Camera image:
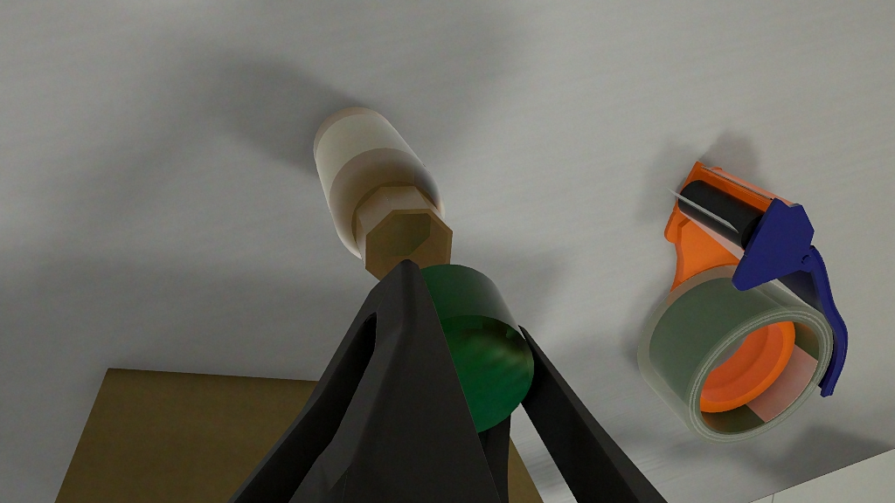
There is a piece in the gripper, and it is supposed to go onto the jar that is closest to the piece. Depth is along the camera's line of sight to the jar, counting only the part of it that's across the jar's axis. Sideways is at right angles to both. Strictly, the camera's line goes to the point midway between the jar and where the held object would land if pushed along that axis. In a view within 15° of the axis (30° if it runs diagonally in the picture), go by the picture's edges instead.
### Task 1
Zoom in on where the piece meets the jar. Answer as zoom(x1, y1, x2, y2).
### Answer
zoom(280, 150, 550, 420)
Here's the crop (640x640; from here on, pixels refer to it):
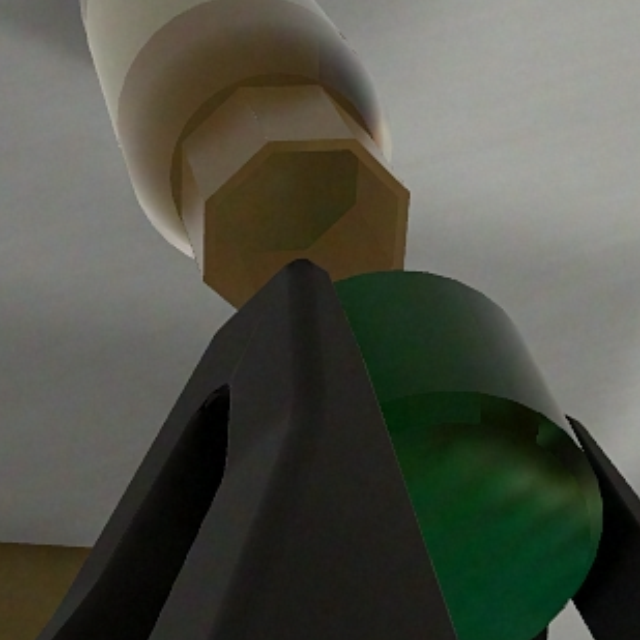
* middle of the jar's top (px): (307, 238)
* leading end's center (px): (388, 407)
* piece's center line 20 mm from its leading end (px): (428, 533)
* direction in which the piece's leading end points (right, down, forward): [-0.19, -0.45, 0.87]
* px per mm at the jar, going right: 8.4
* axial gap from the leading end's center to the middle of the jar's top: 31.2 mm
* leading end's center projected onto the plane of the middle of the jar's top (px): (320, 267)
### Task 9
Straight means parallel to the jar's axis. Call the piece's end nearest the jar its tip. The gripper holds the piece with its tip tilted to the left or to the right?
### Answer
The tip is tilted to the right.
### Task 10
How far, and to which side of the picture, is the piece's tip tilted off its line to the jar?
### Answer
5° to the right
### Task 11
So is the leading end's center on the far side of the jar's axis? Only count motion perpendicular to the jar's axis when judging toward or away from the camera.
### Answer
yes
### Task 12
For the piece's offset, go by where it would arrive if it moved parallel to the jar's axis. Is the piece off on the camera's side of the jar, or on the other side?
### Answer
the other side
